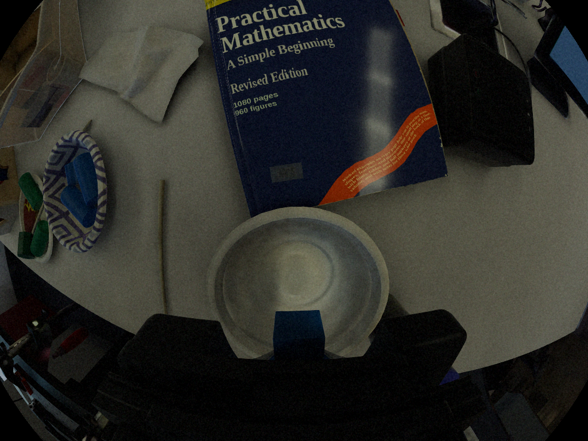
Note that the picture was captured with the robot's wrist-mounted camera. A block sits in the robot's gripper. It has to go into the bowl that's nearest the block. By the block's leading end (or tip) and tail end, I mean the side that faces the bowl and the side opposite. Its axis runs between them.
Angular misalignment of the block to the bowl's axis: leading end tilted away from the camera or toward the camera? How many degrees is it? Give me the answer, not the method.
Toward, 1 degree

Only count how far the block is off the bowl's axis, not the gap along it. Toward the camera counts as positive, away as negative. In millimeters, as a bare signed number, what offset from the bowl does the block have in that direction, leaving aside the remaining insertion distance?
-19

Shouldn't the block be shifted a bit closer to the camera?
Yes

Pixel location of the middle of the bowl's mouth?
(298, 301)

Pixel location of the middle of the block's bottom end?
(298, 343)

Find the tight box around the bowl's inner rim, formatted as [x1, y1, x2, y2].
[214, 219, 380, 361]

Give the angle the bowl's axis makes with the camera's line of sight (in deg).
30 degrees

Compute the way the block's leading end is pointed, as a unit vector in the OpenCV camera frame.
[-0.02, -0.19, 0.98]

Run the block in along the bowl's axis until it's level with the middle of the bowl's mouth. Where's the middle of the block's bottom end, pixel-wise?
(297, 320)
